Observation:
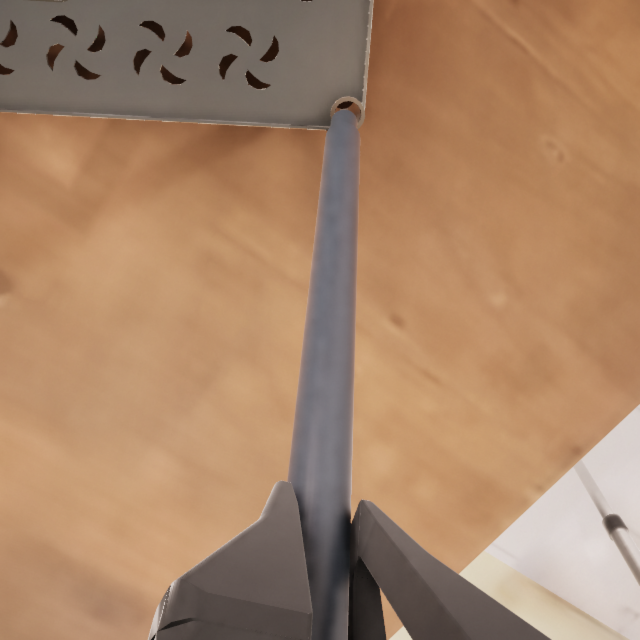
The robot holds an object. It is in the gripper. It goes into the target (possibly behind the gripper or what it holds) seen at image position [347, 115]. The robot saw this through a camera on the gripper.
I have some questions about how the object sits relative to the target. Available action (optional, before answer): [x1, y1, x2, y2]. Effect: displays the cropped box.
[280, 70, 380, 170]
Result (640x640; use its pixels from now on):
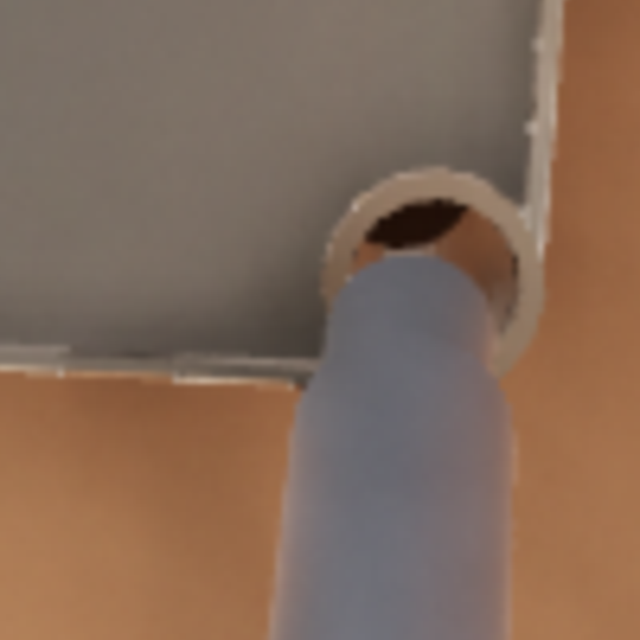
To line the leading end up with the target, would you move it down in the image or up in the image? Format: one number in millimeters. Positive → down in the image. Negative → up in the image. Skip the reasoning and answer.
-2.4
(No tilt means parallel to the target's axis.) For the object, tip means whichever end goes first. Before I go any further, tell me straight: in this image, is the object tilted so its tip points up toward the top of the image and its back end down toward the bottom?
Yes
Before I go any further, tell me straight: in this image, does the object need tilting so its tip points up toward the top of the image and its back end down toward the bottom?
No
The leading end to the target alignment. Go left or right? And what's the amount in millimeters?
2.0 mm right
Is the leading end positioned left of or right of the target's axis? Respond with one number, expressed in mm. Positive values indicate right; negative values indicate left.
-2.0
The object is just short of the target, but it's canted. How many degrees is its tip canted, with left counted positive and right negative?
-4°
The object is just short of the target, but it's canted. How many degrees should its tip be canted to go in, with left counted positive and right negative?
+4°
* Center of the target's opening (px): (434, 288)
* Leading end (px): (410, 335)
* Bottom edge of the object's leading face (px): (409, 415)
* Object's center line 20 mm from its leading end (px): (402, 451)
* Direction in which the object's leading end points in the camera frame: [0.05, -0.62, 0.79]
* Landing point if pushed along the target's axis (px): (407, 321)
